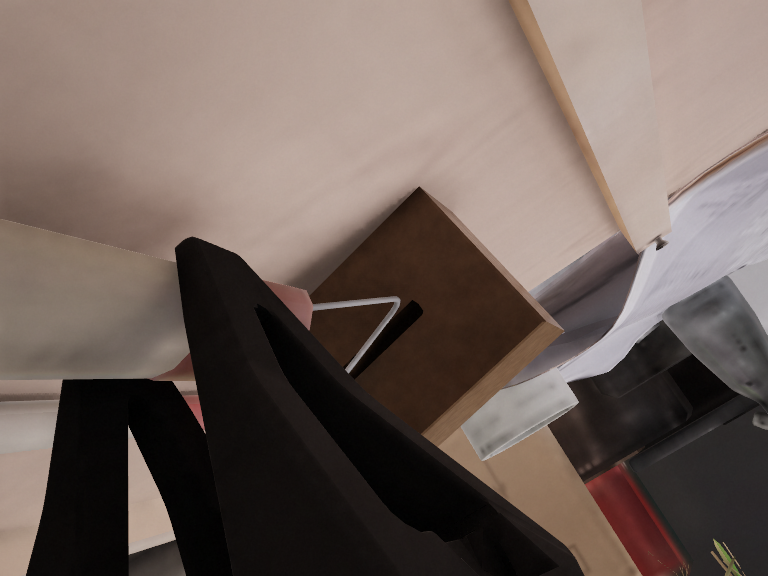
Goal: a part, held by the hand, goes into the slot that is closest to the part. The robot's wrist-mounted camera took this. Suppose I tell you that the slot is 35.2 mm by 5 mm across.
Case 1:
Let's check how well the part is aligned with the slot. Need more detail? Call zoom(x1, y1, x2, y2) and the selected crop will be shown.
zoom(300, 230, 500, 430)
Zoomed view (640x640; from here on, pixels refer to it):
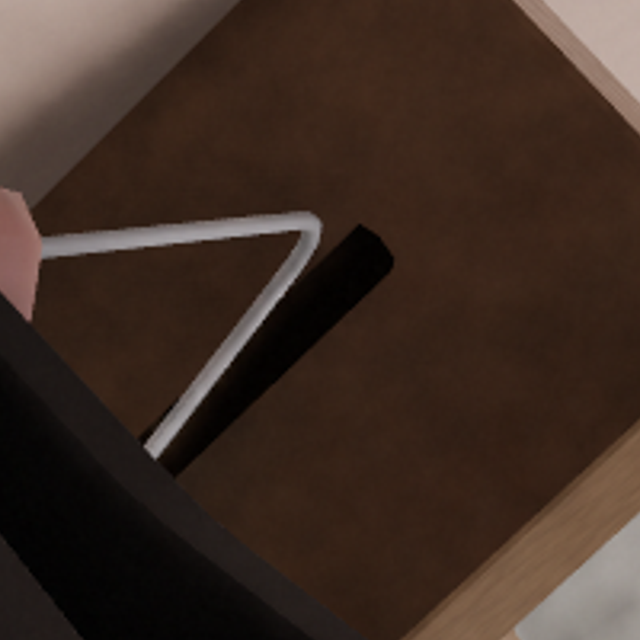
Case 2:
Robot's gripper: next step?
Turn the part 8° clockwise, as seen from its tail end. Then push it straight in.
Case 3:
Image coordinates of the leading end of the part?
[219, 367]
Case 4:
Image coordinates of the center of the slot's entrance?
[235, 381]
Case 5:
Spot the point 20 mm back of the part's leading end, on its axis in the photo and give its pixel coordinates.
[122, 356]
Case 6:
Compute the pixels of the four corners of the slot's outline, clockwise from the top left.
[75, 497], [364, 218], [401, 261], [110, 540]
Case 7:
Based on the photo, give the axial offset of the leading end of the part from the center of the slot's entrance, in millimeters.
2.5 mm
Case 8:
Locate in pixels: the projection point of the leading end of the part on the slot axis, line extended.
[225, 379]
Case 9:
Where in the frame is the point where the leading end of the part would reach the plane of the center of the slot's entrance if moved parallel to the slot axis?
[230, 369]
